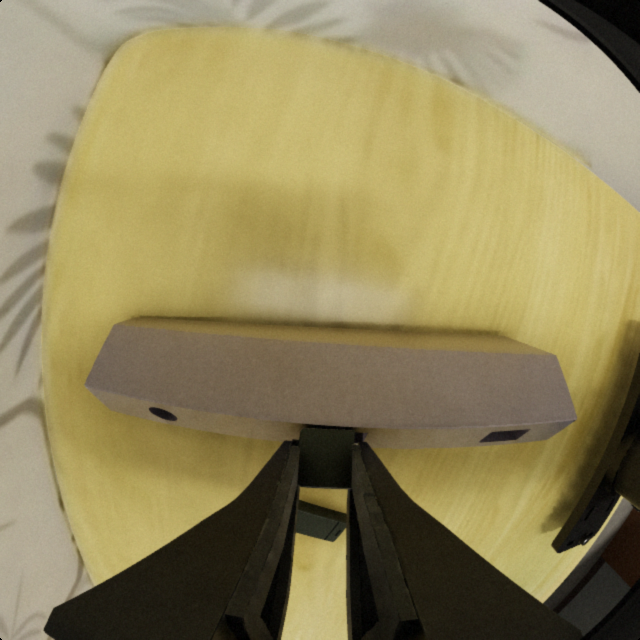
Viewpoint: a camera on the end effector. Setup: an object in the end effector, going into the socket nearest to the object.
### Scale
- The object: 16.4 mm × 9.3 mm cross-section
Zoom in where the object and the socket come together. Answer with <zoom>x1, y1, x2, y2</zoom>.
<zoom>250, 390, 380, 520</zoom>
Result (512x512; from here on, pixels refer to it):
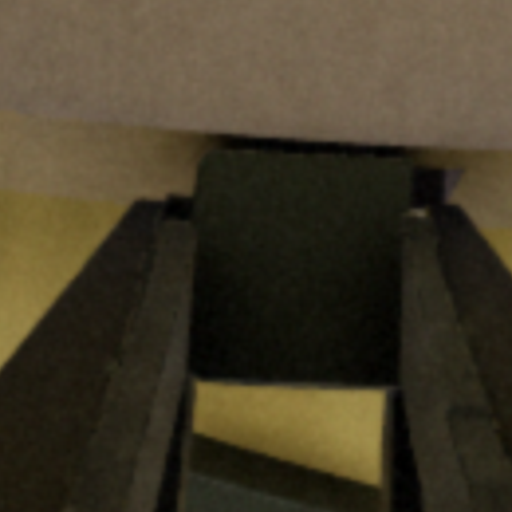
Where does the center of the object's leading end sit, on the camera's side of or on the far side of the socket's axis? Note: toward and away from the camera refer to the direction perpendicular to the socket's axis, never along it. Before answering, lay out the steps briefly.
Leading end at (303, 166), socket at (344, 185)
Gap along the axis ≈ 0.8 mm
Pushed straight in, it lands at (304, 157)
Its miss has a component of 26.3 px towards the camera
Scale that way ≈ 4.05 px/mm
Offset = 26.3 / 4.05 = 6.5 mm
So: camera's side
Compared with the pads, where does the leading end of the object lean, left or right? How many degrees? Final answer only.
0°
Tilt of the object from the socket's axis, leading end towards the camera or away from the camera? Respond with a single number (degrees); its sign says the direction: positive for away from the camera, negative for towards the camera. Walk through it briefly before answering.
Leading end at (303, 166)
10 mm back along its center line: (297, 289)
If it were straight, that would be at (295, 286)
The difference has a component of 3.3 px away from the camera
At about 3.12 px/mm, that's 3.3 / 3.12 = 1.1 mm
Its rear end leans asin(1.1 / 10) = 6° that way, so its leading end points towards the camera
So: -6
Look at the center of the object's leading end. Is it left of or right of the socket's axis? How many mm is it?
left, 3.4 mm
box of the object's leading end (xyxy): [198, 145, 412, 183]
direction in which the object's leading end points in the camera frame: [0.06, -0.82, 0.57]
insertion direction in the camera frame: [0.07, -0.76, 0.65]
